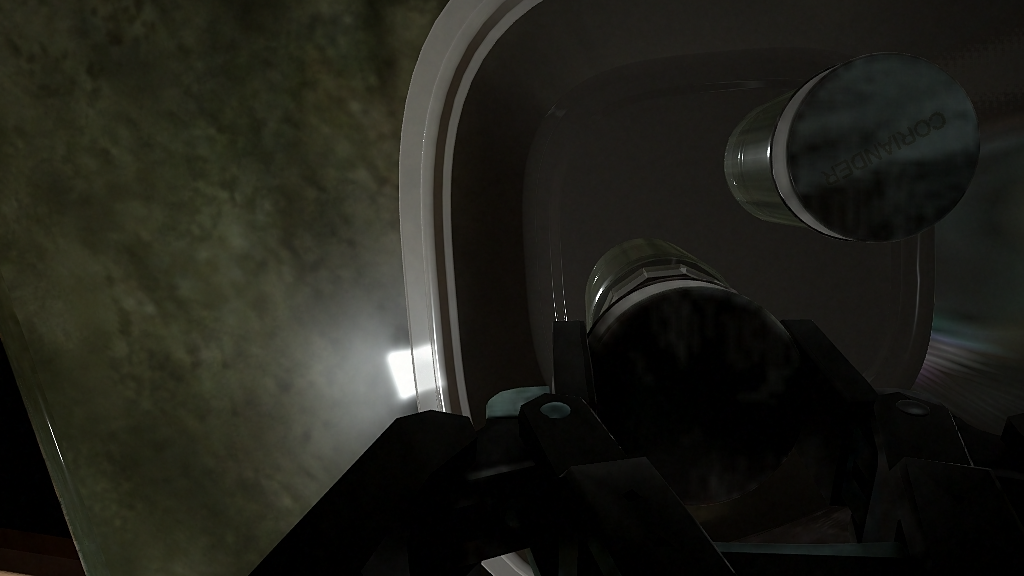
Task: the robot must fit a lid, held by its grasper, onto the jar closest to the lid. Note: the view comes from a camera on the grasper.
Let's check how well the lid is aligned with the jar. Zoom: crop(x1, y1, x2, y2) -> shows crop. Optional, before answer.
crop(450, 166, 860, 576)
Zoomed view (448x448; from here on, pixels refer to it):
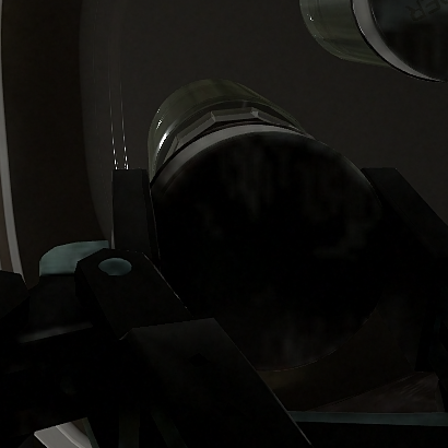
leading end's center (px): (252, 236)
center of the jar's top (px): (242, 194)
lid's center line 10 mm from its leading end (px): (262, 248)
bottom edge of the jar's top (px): (240, 275)
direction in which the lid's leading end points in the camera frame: [0.03, -0.10, 0.99]
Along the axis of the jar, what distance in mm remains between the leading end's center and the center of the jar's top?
Unclear when looking along the axis: probably 17 to 38 mm. A look from the side would settle it.
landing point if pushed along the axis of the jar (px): (235, 204)
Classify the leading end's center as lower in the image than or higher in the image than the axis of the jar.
lower
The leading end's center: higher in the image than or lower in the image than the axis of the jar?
lower
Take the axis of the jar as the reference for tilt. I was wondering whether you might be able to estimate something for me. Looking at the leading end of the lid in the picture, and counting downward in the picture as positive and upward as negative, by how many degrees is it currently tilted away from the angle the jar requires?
+2°
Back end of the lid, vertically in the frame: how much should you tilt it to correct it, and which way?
2°, down
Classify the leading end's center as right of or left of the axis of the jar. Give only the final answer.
left
